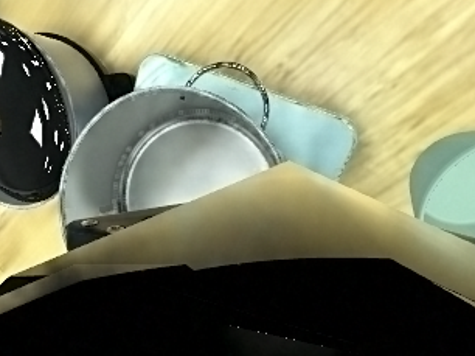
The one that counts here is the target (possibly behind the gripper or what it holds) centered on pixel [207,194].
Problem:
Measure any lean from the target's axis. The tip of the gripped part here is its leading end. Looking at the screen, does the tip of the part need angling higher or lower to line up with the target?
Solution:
Higher
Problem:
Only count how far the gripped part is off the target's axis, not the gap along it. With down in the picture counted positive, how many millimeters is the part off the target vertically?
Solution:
-2 mm
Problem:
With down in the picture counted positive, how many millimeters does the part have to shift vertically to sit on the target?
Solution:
2 mm
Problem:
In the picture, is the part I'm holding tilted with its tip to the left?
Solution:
Yes
